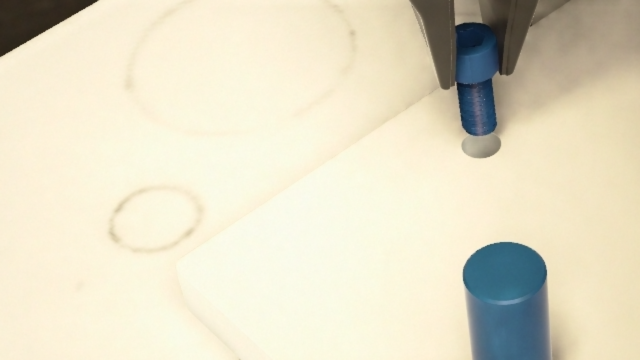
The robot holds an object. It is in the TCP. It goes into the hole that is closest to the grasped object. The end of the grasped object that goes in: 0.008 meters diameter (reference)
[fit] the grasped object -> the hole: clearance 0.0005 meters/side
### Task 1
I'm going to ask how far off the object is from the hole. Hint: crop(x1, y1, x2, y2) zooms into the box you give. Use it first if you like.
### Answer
crop(400, 0, 570, 170)
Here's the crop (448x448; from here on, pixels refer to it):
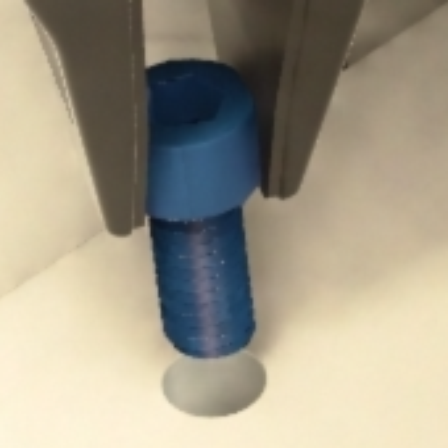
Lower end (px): [209, 330]
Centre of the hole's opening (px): [213, 379]
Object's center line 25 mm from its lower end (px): [181, 103]
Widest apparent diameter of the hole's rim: 104 px
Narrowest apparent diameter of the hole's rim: 71 px
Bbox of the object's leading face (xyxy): [163, 301, 255, 360]
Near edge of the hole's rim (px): [217, 415]
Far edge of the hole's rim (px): [210, 344]
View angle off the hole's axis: 46 degrees
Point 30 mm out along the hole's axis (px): [189, 124]
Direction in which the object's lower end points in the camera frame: [0.16, 0.75, 0.65]
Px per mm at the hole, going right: 11.3
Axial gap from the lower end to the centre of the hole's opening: 0.6 cm
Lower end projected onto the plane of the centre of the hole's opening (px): [214, 382]
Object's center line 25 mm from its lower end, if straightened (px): [189, 114]

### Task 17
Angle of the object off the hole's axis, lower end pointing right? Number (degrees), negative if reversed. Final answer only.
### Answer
1

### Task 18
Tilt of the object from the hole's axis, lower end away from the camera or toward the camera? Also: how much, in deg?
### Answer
Toward, 4 degrees
